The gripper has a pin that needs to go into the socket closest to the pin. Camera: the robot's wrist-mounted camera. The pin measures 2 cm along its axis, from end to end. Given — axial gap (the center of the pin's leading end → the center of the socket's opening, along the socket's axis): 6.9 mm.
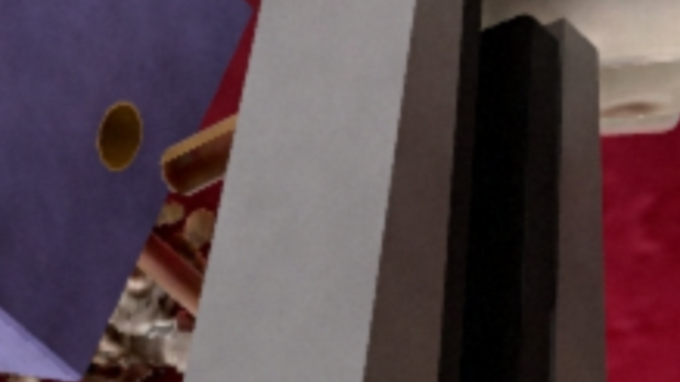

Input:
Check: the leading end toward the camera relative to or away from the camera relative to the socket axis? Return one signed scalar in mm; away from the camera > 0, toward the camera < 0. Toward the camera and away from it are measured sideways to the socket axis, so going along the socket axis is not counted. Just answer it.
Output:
-2

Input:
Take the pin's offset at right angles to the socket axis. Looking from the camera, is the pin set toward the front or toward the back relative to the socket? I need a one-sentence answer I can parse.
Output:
It is set toward the front.

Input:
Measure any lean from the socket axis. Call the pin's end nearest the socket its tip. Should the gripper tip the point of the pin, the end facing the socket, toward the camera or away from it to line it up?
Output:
Away from it

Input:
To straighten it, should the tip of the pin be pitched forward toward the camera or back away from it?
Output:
The tip should be pitched back away from the camera.

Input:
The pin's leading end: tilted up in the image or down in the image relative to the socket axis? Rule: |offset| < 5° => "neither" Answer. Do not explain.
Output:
Down

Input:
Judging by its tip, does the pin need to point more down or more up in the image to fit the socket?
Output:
up

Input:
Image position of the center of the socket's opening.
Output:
x=120, y=136

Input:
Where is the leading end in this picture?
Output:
x=168, y=176

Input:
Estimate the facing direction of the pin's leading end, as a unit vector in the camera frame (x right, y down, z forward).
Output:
[-0.82, 0.42, 0.38]

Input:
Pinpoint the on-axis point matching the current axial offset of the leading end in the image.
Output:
x=190, y=138

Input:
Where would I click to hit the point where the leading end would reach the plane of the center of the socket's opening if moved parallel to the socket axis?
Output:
x=98, y=172
